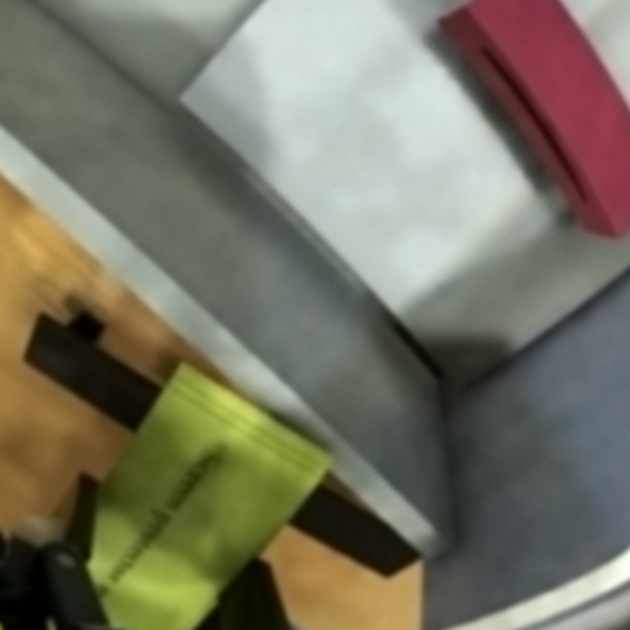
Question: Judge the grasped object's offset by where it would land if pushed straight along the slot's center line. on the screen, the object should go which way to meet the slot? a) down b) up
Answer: a
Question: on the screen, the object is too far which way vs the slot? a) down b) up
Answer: b
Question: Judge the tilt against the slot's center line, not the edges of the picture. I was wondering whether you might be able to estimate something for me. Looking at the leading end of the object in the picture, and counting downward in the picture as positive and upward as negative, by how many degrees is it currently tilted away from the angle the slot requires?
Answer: -12°
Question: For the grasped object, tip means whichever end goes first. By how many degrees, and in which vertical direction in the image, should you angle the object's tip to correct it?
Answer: 12° down
